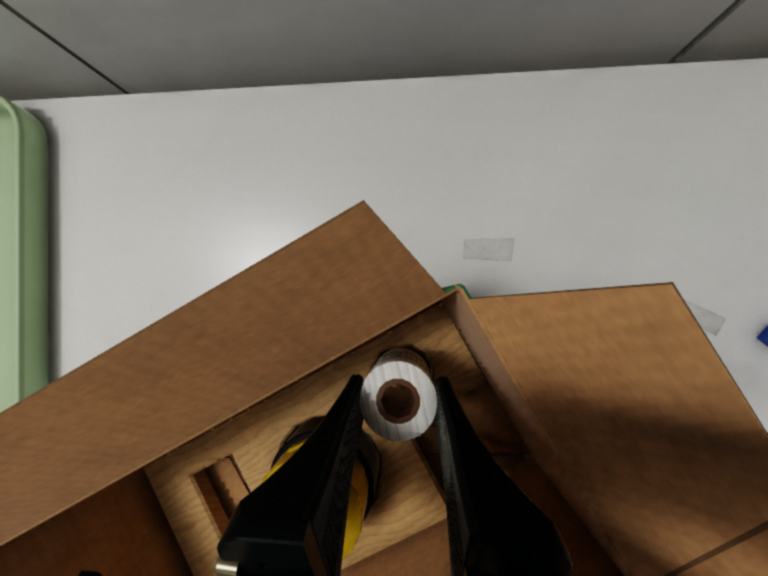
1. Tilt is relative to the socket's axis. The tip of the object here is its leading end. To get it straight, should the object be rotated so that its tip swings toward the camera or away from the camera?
Toward the camera
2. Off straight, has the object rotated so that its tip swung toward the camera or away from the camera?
Away from the camera
